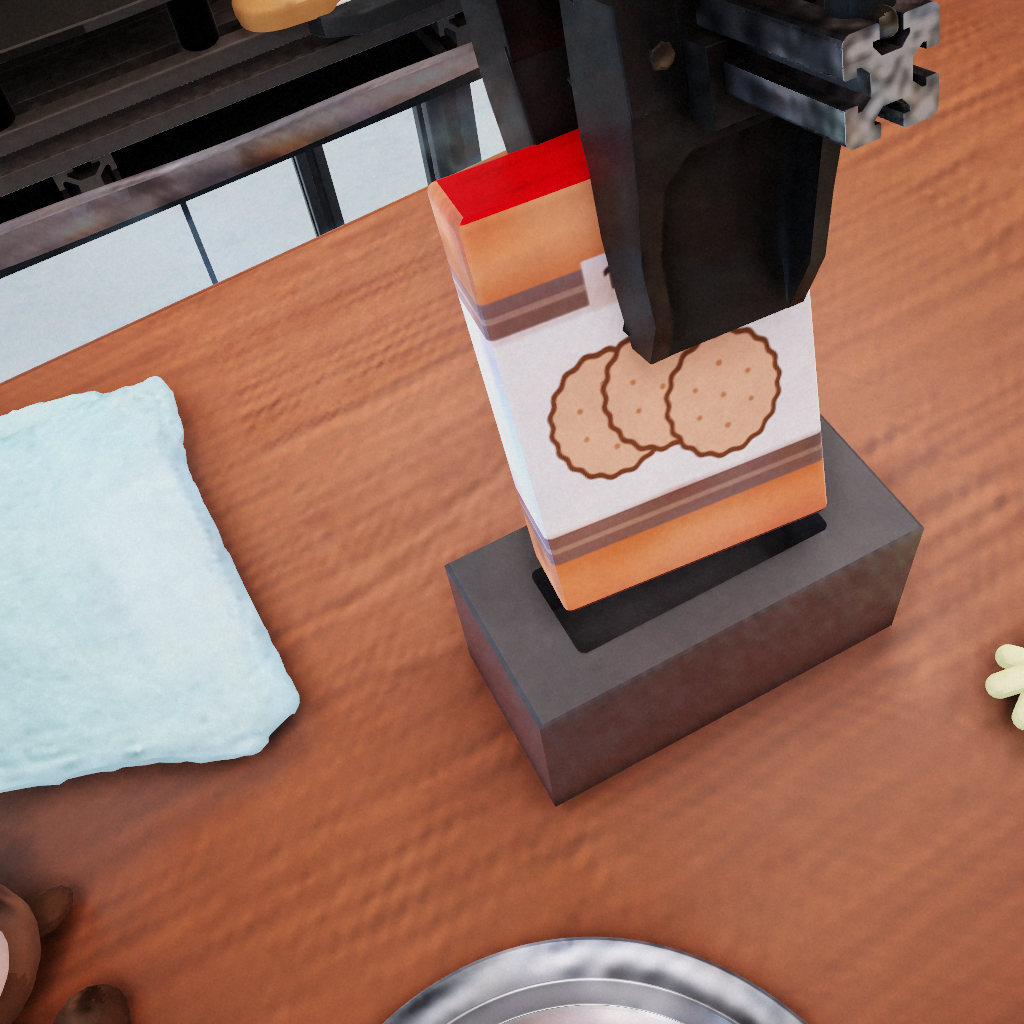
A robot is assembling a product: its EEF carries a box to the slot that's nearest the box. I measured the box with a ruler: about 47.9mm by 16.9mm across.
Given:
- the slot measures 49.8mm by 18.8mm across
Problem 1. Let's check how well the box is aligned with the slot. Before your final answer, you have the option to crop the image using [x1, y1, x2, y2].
[420, 140, 980, 700]
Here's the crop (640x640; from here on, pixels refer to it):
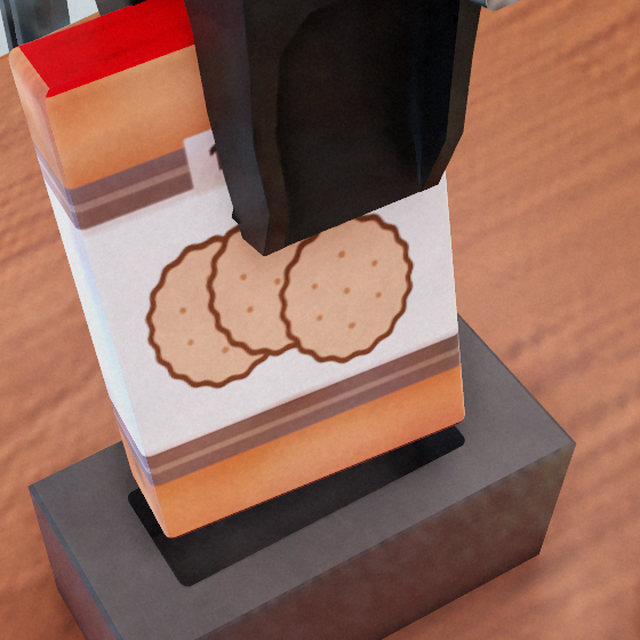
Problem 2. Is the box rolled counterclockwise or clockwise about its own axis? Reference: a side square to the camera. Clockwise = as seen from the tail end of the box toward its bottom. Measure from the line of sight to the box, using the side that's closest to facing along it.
Counterclockwise
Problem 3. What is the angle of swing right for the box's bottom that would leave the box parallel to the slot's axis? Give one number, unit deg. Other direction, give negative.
-9
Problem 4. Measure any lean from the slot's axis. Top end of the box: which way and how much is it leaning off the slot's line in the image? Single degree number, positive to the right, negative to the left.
-9°
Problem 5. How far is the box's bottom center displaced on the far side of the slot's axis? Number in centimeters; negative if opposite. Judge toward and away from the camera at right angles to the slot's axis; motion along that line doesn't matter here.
0.05
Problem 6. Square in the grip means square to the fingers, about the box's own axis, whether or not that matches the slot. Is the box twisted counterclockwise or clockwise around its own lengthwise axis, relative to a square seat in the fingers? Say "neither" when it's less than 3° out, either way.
Clockwise
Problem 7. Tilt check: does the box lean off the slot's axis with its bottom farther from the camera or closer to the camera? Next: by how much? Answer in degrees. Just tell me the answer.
Closer, 14°
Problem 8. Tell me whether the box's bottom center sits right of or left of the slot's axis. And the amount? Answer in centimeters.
0.00 cm
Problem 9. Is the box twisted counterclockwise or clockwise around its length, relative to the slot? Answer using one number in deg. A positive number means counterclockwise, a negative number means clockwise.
-7
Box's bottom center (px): (296, 451)
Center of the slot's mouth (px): (296, 468)
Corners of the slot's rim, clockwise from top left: (124, 495), (398, 359), (468, 442), (183, 589)
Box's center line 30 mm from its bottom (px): (266, 290)
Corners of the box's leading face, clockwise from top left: (132, 476), (413, 364), (468, 424), (169, 545)
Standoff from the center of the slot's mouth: 0.41 cm
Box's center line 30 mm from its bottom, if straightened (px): (300, 326)
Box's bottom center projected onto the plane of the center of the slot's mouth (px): (296, 466)
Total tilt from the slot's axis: 17°
